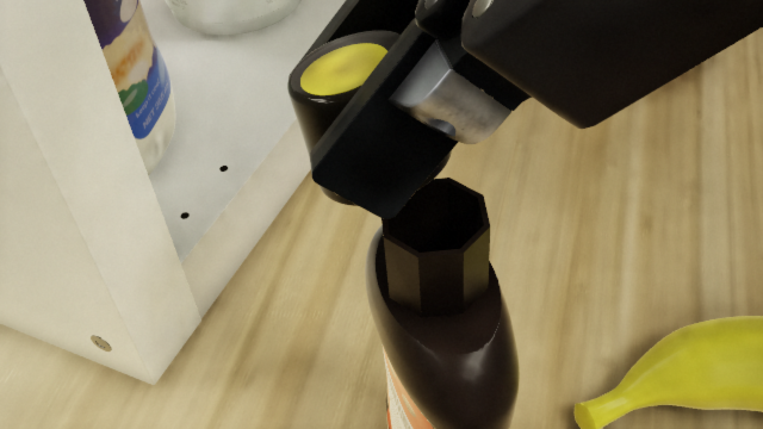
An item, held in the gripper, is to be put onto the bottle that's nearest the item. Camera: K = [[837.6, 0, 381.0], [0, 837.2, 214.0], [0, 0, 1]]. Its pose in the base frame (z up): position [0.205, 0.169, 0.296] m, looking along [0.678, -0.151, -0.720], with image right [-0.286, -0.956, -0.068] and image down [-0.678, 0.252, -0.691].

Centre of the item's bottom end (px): [384, 160]
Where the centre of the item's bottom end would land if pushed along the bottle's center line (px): [388, 198]
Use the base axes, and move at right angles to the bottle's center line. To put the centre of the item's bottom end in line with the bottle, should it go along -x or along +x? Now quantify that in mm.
9.3 mm -x
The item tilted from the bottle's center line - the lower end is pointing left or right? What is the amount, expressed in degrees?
13° right
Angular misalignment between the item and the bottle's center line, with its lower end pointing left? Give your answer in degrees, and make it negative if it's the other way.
-13
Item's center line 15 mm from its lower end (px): [365, 106]
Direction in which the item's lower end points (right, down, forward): [0.29, 0.75, 0.60]
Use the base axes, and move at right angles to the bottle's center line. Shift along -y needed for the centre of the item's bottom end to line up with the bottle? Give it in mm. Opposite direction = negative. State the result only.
8.5
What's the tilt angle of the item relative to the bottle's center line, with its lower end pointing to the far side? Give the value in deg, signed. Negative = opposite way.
-8
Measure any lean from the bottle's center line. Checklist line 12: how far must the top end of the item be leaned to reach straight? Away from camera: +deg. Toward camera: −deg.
-8°
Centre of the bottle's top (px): [434, 215]
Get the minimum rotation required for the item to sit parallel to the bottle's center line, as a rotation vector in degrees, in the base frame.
[10, -11, 0]
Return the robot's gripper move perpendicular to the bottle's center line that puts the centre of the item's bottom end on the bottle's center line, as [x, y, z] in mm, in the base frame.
[-9.3, -8.5, 0.0]
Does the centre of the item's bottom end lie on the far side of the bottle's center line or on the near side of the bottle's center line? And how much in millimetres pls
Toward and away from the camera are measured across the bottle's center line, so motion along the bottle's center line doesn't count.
6.6 mm to the far side
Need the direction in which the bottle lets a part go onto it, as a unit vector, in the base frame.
[0.00, 0.00, -1.00]
